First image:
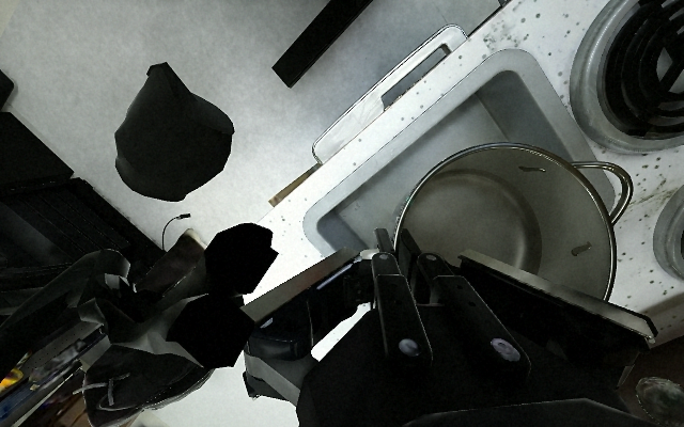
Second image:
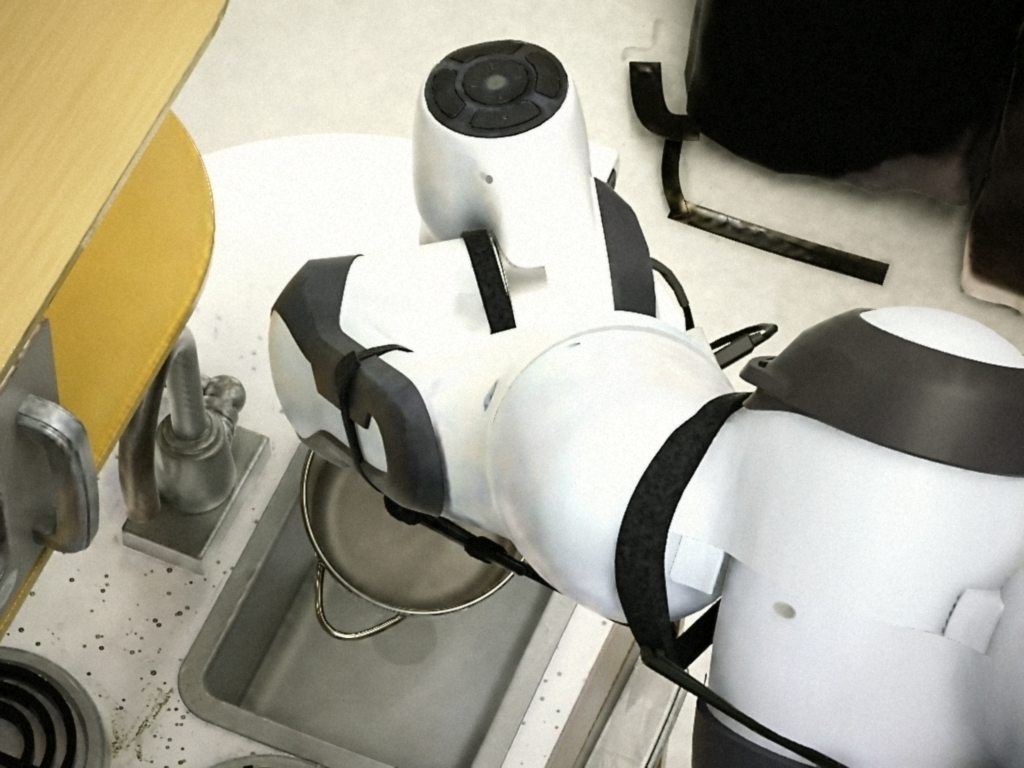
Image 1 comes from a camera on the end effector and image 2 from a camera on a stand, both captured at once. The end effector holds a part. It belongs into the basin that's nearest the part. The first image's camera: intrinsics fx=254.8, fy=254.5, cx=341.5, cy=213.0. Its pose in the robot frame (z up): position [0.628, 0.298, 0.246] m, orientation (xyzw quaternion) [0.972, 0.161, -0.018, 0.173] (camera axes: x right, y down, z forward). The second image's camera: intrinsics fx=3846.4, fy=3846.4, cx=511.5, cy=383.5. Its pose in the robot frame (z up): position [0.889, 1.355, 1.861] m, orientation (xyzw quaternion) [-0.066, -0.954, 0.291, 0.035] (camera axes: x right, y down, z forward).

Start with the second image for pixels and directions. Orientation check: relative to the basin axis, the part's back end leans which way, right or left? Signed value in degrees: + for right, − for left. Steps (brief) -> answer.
Leading end at (415, 519)
10 mm back along its center line: (416, 515)
If it were straight, that would be at (415, 509)
The difference has a component of 0.9 px right
At about 1.81 px/mm, that's 0.9 / 1.81 = 0.5 mm
Its back end leans asin(0.5 / 10) = 3° that way, so its leading end points left
Answer: 3
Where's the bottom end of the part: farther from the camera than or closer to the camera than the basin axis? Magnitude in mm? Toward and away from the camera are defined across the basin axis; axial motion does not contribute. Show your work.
The second image: leading end at (415, 519), basin at (407, 578)
The first image: leading end at (455, 244), basin at (447, 217)
Let g be the gap along the axis, d the offset away from the second image's camera, and s the offset to the right in the second image
s ≈ 4.3 mm
In the second image it looks 32.9 mm out along the axis: 0.52 g + 0.86 d = 32.9
In the first image it looks -9.0 mm across the axis (right is positive): -0.94 d - 0.35 s = -9.0
Solving: g = 50.1 mm, d = 8.0 mm
Answer: 8.0 mm farther
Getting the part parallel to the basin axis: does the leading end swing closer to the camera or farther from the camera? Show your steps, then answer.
If it were straight, the part would be seen about 32° from end-on
It's seen about 12° from end-on
Its back end leans 32 - 12 = 20° closer to the camera, so its leading end points farther from the camera
Answer: closer
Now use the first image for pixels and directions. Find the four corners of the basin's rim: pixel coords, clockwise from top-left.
(310, 226), (512, 60), (604, 207), (403, 324)
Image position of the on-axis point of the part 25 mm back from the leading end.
(472, 248)
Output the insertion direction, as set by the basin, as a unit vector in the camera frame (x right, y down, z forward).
[0.09, -0.33, 0.94]
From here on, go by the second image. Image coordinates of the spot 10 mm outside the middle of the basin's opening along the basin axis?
(407, 569)
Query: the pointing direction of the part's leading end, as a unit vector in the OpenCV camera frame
[-0.07, 0.24, 0.97]
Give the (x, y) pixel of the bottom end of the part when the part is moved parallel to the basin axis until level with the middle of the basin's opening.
(415, 566)
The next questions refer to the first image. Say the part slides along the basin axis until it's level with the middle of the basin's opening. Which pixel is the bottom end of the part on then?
(439, 221)
